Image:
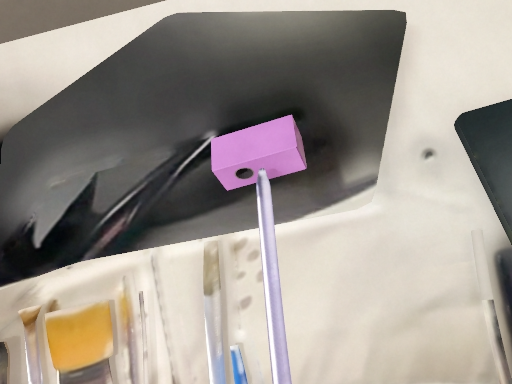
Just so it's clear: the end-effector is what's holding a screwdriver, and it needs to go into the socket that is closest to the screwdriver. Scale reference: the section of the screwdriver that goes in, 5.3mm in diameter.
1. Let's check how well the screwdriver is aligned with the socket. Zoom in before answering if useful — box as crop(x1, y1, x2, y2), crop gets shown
crop(200, 110, 320, 230)
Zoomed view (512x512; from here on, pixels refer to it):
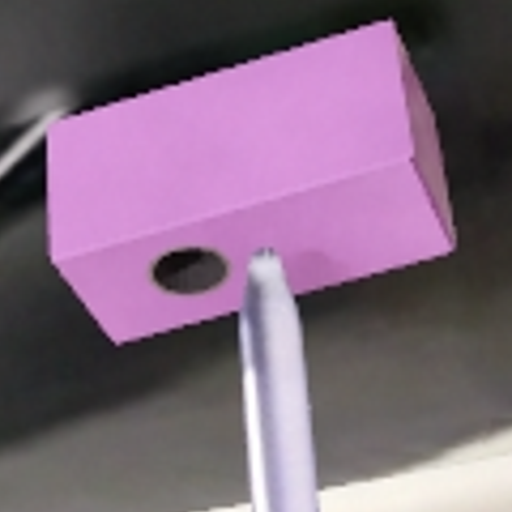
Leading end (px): (264,255)
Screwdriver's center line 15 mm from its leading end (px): (277,403)
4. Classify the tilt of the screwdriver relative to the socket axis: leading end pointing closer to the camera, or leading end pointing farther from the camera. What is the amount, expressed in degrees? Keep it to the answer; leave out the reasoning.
1° closer
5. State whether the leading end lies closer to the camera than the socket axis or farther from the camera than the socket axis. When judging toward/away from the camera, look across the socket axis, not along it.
Closer
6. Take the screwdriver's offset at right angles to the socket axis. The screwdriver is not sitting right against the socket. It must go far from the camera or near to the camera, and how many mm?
Far from the camera, by 6.5 mm.
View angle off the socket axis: 53°
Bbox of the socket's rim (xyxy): [152, 248, 226, 293]
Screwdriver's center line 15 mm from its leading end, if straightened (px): (279,401)
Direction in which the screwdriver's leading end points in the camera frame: [-0.07, -0.83, 0.55]
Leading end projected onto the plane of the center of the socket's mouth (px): (260,220)
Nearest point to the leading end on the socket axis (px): (192,306)
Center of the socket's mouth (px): (189,271)
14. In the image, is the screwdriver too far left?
No
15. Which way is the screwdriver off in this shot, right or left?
It's off to the right.
